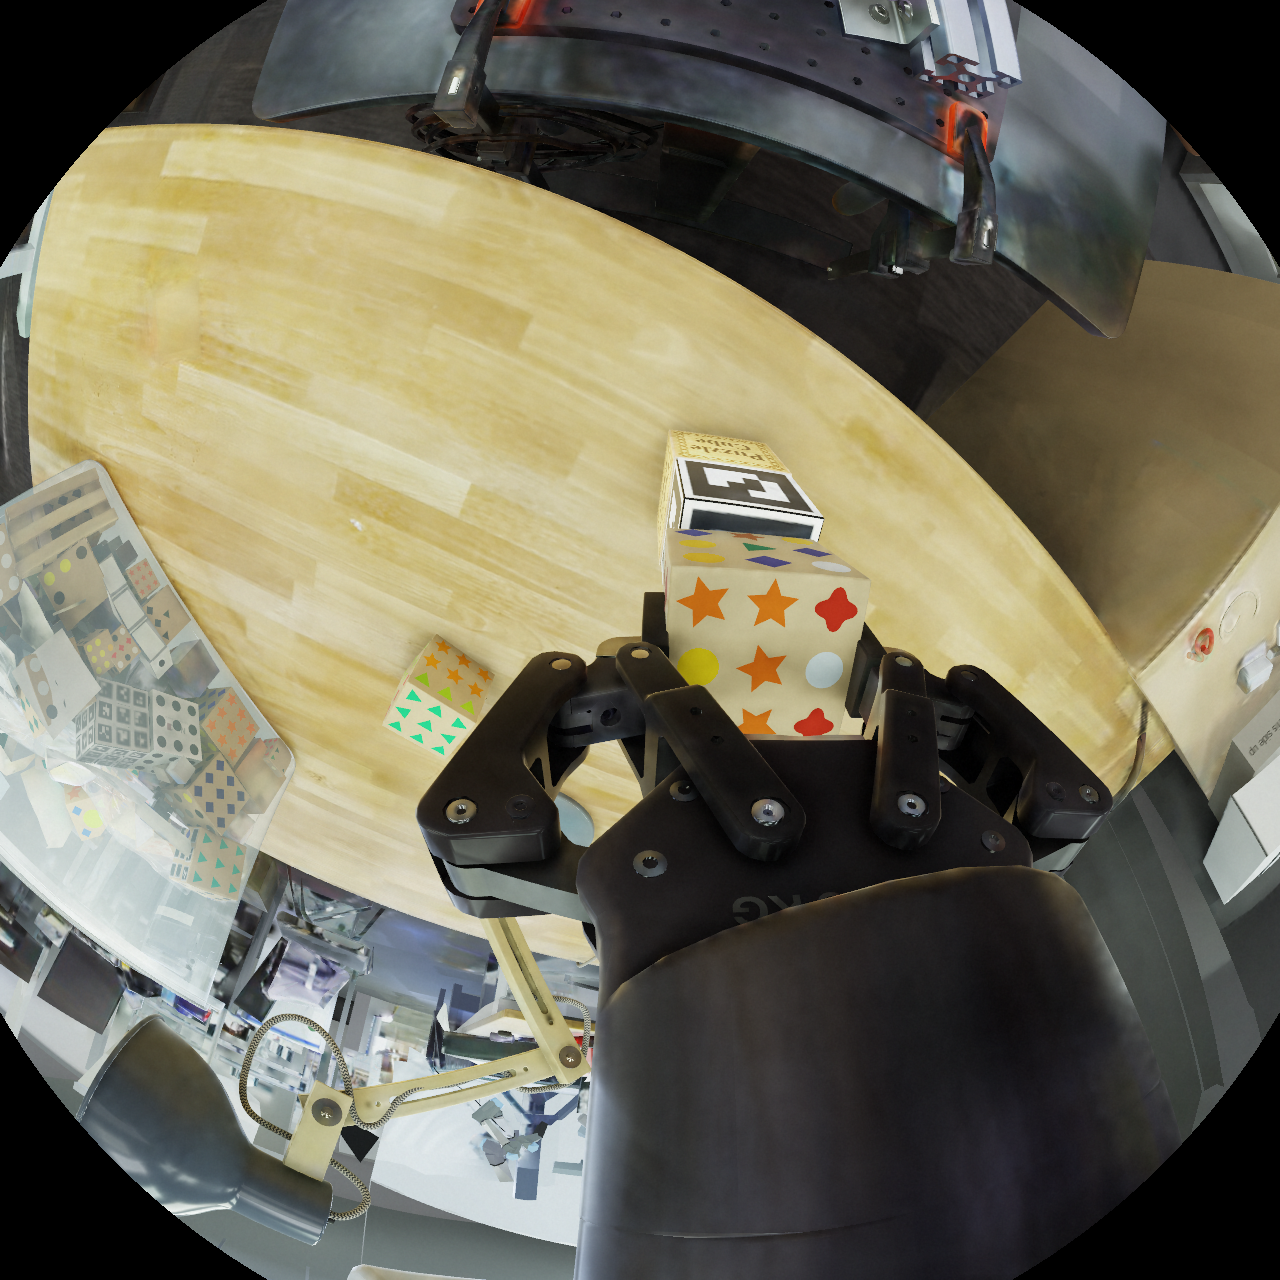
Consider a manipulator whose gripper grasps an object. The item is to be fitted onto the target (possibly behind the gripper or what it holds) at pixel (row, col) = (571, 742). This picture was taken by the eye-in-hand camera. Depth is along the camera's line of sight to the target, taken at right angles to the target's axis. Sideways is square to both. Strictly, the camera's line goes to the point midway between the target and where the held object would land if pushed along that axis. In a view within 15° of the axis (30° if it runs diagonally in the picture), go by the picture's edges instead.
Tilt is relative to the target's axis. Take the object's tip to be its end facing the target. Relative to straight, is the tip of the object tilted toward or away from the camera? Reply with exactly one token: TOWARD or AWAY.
AWAY
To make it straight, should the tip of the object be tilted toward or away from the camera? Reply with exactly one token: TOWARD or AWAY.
TOWARD
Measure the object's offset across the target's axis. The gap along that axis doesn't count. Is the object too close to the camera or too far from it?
Too far
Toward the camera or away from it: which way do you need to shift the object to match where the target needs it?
Toward
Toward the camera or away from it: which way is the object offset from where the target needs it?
Away
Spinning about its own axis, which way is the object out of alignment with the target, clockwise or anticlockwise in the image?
It's out anticlockwise.
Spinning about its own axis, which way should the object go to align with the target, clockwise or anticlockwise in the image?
It should go clockwise.
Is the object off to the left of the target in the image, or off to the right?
It's off to the left.
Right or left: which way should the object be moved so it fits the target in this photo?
right
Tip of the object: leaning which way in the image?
Left
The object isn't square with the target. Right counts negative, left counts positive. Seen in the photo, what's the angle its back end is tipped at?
-4°
